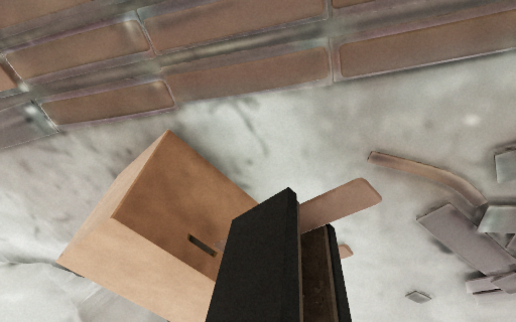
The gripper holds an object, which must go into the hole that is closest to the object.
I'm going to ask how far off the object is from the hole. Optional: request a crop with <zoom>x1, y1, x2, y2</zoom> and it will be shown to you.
<zoom>150, 200, 260, 310</zoom>
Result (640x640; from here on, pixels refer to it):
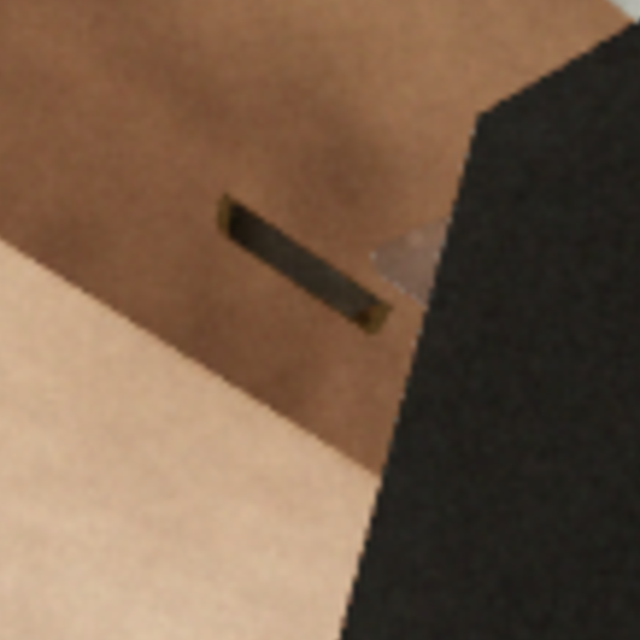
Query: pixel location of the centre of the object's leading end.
(424, 305)
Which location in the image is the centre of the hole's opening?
(303, 267)
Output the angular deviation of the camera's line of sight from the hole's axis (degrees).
43°
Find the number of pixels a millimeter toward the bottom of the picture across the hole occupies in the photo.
14.5
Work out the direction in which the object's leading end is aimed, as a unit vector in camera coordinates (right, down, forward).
[-0.72, 0.44, 0.54]
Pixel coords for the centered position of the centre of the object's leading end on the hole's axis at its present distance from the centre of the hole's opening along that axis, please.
(361, 236)
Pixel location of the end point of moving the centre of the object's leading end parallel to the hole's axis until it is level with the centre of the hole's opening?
(365, 334)
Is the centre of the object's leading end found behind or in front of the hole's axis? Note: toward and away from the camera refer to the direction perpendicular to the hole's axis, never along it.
behind
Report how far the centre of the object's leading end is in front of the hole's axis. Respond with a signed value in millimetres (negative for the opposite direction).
-2.8
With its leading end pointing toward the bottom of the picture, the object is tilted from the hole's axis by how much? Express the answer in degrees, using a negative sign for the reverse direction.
-2
